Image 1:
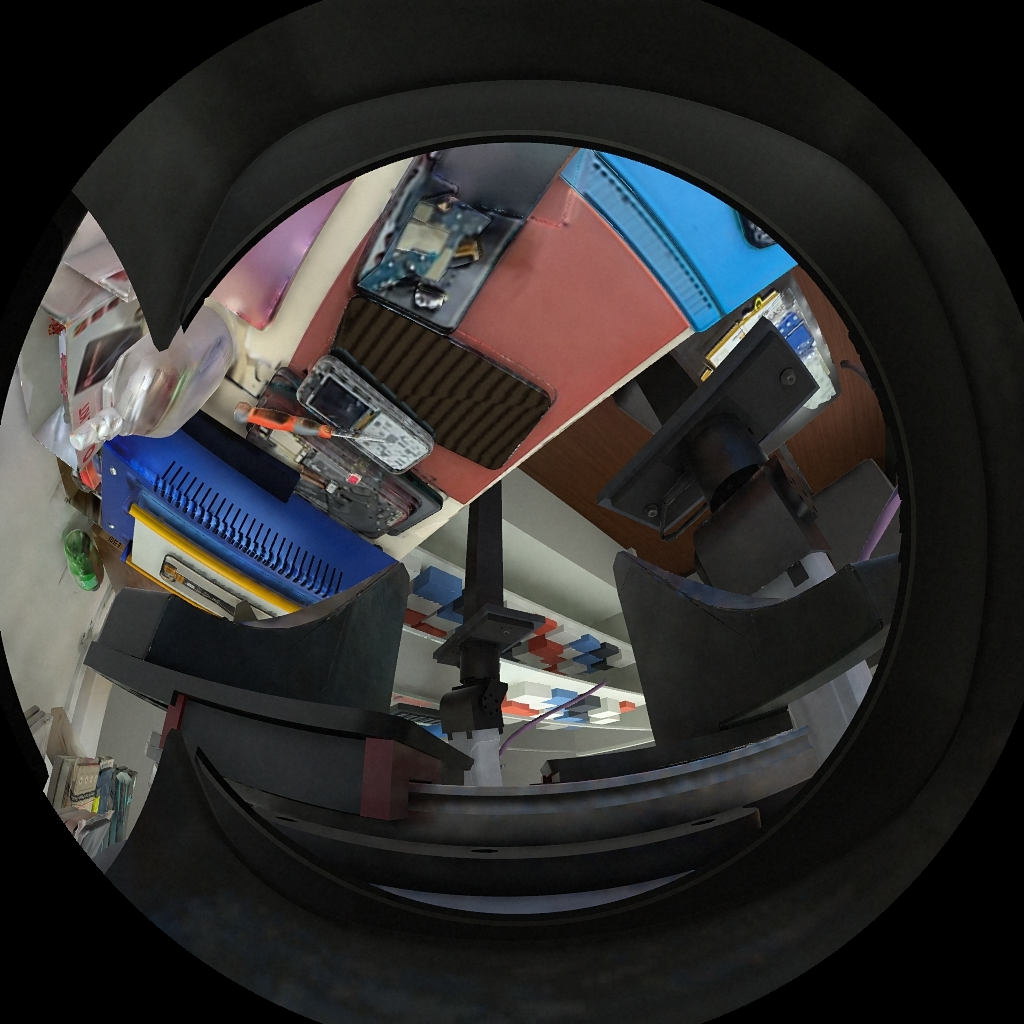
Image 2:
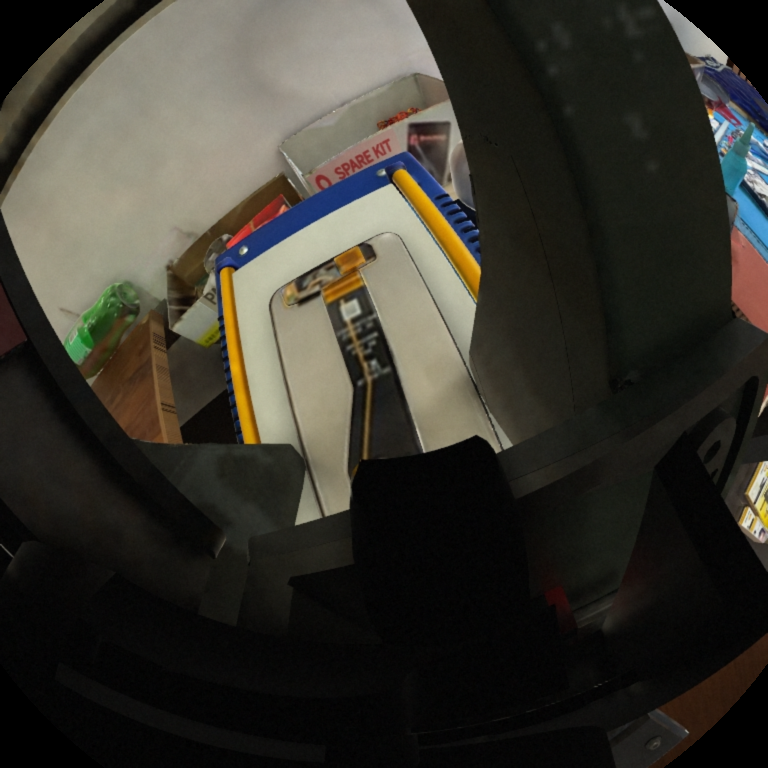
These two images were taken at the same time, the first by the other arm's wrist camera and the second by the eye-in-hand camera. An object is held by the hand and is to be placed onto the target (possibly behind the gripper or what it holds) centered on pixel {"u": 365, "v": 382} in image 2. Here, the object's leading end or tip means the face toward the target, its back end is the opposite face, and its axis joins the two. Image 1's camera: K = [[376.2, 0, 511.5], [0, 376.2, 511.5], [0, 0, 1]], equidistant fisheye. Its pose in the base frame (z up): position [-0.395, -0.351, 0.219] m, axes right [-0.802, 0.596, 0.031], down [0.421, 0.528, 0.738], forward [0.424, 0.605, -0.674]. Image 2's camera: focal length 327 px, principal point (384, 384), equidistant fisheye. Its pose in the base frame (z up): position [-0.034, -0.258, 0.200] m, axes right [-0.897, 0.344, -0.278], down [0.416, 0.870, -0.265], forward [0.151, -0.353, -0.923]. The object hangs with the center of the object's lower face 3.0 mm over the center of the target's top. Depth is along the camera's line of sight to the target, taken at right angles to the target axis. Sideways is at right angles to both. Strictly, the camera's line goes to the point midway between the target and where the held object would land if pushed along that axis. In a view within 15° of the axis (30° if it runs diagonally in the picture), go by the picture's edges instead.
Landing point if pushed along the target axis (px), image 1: (230, 603)
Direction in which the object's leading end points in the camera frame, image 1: [-0.02, -0.74, 0.67]
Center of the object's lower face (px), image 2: (380, 412)
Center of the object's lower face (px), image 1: (229, 605)
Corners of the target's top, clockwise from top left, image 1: (133, 514), (326, 629), (283, 648), (128, 560)

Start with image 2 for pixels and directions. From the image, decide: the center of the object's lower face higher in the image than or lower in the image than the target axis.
Lower

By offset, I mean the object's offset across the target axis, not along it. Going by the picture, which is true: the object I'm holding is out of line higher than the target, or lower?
lower
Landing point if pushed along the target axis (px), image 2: (382, 414)

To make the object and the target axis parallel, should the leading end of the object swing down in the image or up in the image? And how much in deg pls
Down, 0.2°

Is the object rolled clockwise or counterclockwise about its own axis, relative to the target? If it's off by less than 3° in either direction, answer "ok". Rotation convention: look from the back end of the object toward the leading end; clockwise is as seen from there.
ok
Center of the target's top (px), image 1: (217, 596)
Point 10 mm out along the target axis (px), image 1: (214, 605)
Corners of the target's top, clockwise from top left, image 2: (229, 271), (397, 177), (605, 568), (330, 655)

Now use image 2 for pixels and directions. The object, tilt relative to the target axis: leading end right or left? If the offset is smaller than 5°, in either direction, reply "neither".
neither
